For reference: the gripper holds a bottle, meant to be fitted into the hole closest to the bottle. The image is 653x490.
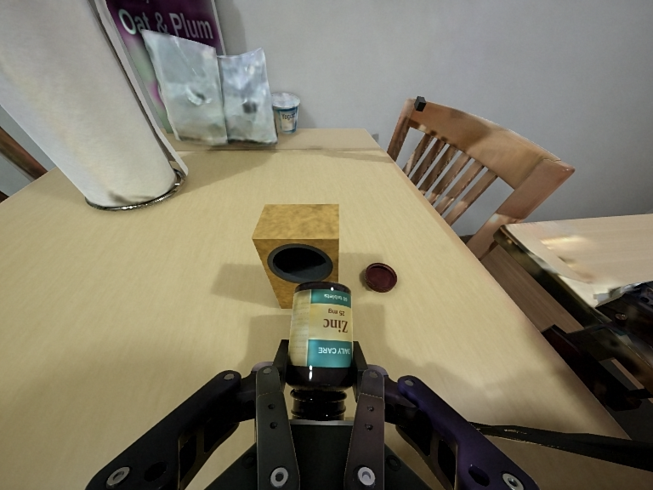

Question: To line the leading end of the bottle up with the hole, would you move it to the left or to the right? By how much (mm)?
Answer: left, 21.3 mm
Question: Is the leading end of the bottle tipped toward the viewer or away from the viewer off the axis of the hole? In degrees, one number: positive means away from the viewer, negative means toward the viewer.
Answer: -16
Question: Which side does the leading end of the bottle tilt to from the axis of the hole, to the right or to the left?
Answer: left
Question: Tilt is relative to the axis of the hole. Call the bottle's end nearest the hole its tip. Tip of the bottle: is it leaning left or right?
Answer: Left.
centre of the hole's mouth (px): (300, 266)
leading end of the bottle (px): (323, 288)
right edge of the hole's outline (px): (327, 268)
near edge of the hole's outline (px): (300, 247)
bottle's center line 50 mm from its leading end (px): (320, 356)
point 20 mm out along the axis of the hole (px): (297, 285)
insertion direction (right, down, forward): [0.04, -0.73, 0.69]
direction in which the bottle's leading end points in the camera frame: [0.03, -0.88, 0.47]
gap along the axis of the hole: 17.6 mm
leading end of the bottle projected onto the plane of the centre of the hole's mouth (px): (324, 271)
